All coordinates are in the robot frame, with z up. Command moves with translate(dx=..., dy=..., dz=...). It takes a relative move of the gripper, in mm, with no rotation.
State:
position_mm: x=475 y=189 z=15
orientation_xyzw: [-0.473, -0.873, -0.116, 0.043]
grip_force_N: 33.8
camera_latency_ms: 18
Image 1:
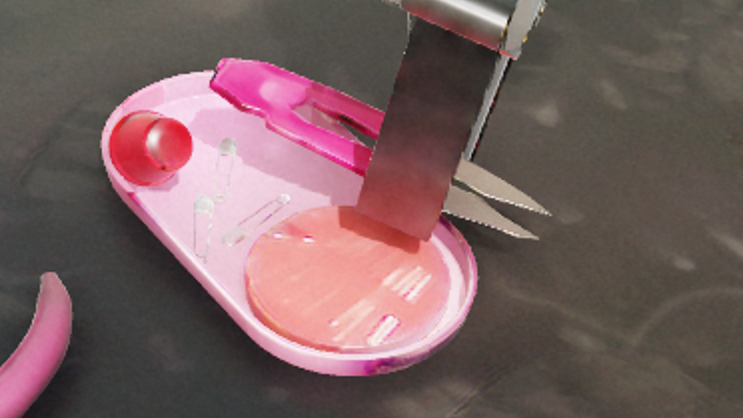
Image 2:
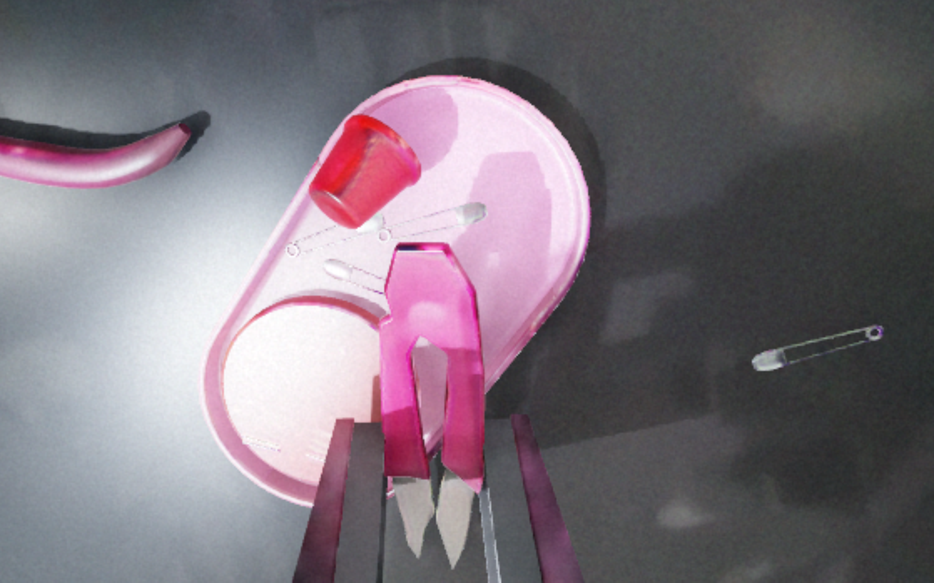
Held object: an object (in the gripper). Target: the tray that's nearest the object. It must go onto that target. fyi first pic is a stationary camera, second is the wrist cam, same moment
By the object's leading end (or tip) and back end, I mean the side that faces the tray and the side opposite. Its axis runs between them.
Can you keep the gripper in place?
translate(dx=0, dy=0, dz=0)
